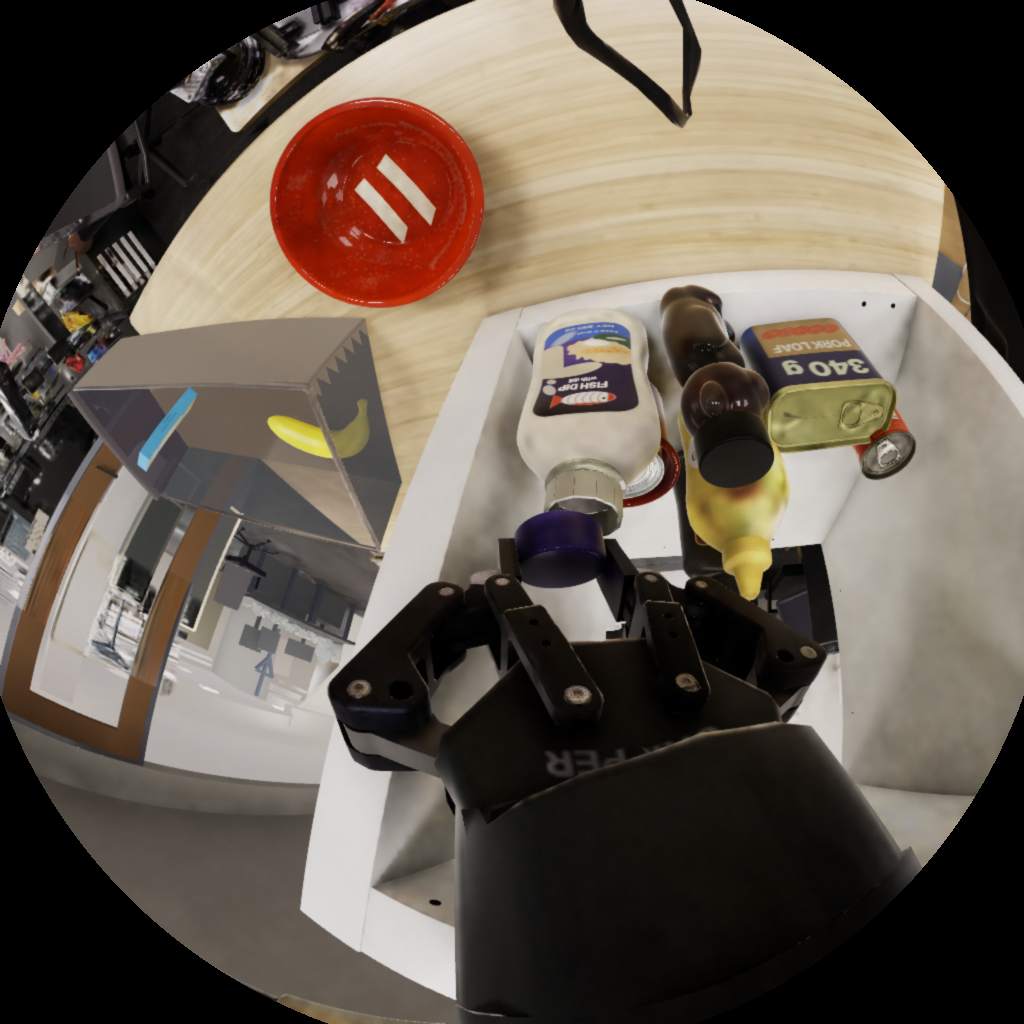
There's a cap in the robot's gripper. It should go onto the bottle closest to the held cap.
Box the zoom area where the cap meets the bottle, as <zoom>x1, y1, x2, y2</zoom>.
<zoom>490, 430, 690, 630</zoom>
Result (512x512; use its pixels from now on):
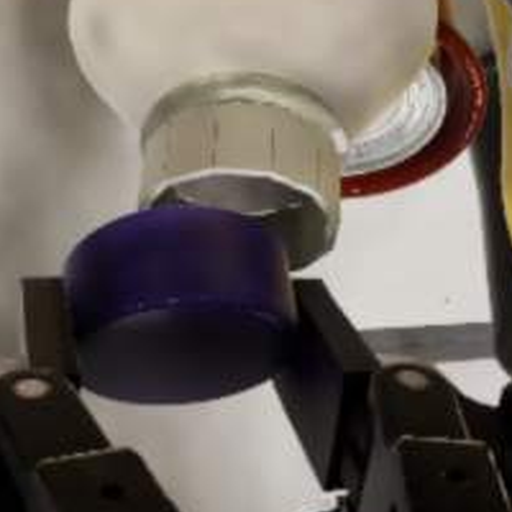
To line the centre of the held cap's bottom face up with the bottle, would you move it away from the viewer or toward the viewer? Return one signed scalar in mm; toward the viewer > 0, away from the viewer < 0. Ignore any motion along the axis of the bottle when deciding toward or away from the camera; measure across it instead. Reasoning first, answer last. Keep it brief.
Leading end at [172, 270], bottle at [237, 228]
Gap along the axis ≈ 7.2 mm
Pushed straight on, it lands at [176, 235]
Its miss has a component of 12.5 px away from the viewer
Scale that way ≈ 2.93 px/mm
Offset = 12.5 / 2.93 = 4.3 mm
Final answer: 4.3
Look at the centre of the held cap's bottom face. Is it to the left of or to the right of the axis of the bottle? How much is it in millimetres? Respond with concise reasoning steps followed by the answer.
Leading end at [172, 270], bottle at [237, 228]
Gap along the axis ≈ 7.2 mm
Pushed straight on, it lands at [176, 235]
Its miss has a component of 59.9 px to the left
Scale that way ≈ 5.6 px/mm
Offset = 59.9 / 5.6 = 10.7 mm
Final answer: 10.7 mm left
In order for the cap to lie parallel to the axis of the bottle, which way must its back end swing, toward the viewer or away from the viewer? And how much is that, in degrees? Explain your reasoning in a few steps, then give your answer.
Leading end at [172, 270]
10 mm back along its center line: [177, 320]
If it were straight, that would be at [166, 321]
The difference has a component of 0.6 px toward the viewer
At about 2.56 px/mm, that's 0.6 / 2.56 = 0.2 mm
Its back end leans asin(0.2 / 10) = 1° that way, so its leading end points away from the viewer
Final answer: 1° away
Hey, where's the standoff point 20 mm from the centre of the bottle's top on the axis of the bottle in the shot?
[229, 330]
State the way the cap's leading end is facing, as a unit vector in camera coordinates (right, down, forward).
[-0.03, -0.83, 0.56]
